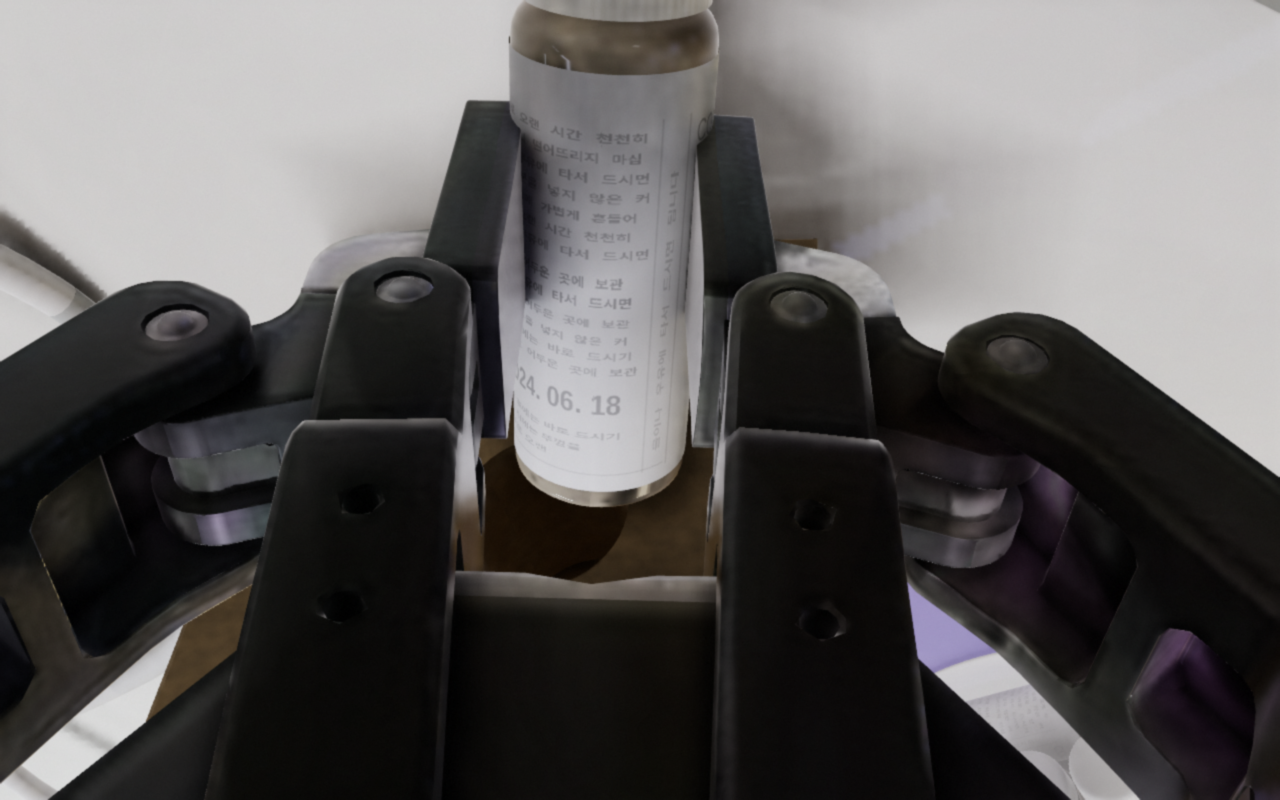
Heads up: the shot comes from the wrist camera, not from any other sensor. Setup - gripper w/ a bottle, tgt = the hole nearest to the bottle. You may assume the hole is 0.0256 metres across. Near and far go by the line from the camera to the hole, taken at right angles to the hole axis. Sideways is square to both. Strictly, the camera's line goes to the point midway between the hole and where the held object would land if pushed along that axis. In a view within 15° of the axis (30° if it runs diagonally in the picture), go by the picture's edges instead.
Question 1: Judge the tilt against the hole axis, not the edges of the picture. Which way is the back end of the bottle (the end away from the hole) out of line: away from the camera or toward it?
Away from the camera
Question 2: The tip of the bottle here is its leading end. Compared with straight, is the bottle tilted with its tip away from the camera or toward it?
It's tilted with its tip toward the camera.
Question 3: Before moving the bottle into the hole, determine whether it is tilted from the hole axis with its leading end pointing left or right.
Left
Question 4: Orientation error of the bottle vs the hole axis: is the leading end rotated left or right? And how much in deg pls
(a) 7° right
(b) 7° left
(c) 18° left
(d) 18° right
c
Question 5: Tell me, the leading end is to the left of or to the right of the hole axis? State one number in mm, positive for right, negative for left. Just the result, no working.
10
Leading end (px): (599, 460)
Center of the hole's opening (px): (541, 509)
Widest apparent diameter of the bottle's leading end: 164 px
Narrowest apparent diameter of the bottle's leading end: 98 px
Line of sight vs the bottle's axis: 54°
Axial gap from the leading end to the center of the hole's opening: 5 mm
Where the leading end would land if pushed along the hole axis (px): (606, 481)
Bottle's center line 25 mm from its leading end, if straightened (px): (560, 351)
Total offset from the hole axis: 10 mm
